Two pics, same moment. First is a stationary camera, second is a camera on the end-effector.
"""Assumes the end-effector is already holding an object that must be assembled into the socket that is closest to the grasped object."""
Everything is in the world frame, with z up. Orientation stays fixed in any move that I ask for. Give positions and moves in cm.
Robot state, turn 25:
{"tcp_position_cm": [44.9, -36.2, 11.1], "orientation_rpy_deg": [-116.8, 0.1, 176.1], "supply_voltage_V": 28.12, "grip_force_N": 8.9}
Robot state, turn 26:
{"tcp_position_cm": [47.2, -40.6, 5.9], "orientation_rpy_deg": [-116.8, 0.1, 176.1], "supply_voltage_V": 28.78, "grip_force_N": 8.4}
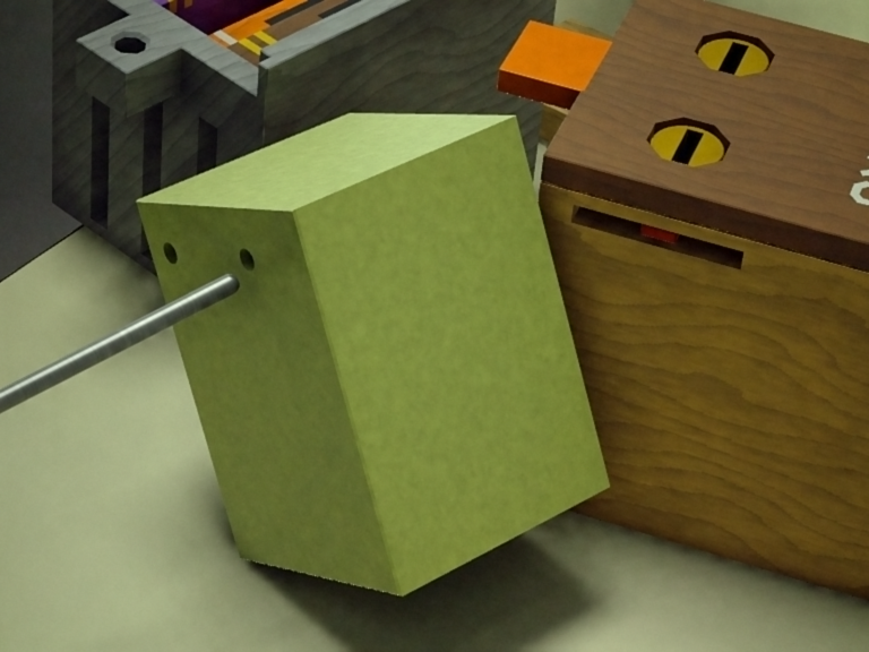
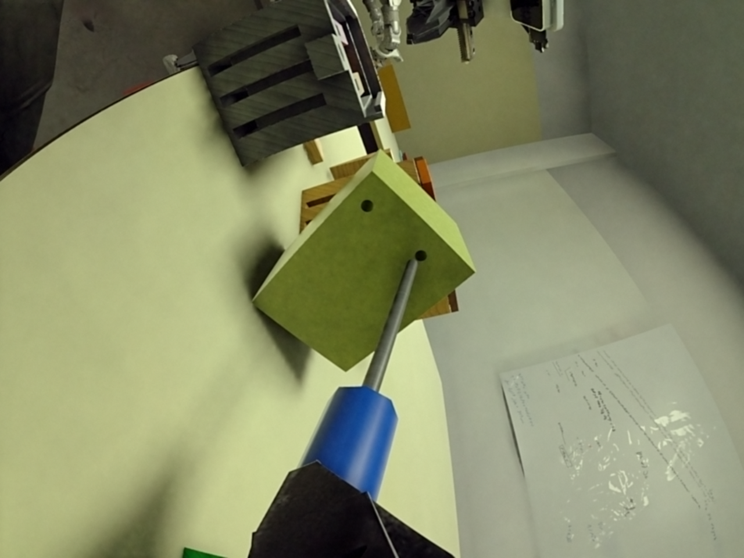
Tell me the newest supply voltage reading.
28.78 V
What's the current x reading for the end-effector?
47.2 cm
